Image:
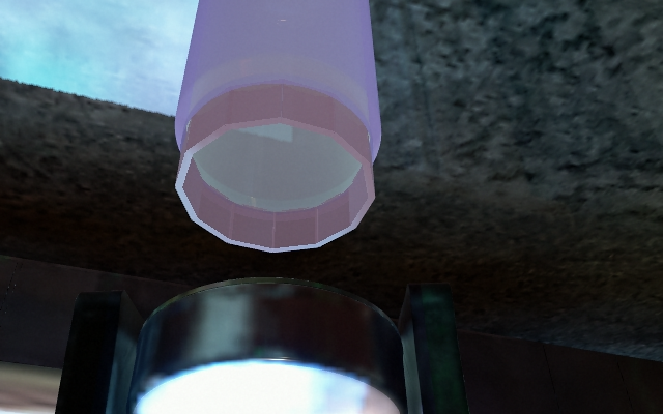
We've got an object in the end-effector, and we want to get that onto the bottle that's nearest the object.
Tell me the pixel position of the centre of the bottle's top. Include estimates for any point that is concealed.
(276, 192)
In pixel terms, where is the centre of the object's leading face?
(272, 350)
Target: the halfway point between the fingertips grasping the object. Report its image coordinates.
(270, 294)
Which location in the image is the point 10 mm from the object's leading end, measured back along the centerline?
(269, 405)
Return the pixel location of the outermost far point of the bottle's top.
(273, 252)
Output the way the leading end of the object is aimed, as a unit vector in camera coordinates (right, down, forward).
[-0.02, -0.75, 0.66]
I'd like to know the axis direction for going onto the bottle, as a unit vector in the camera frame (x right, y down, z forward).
[-0.02, -0.75, 0.66]
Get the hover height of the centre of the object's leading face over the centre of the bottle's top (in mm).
30.6
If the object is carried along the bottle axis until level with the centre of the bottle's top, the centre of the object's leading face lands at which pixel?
(278, 215)
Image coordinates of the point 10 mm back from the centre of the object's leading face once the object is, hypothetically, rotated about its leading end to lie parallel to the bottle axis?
(269, 405)
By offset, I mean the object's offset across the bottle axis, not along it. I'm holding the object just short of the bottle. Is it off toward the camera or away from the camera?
It's off away from the camera.
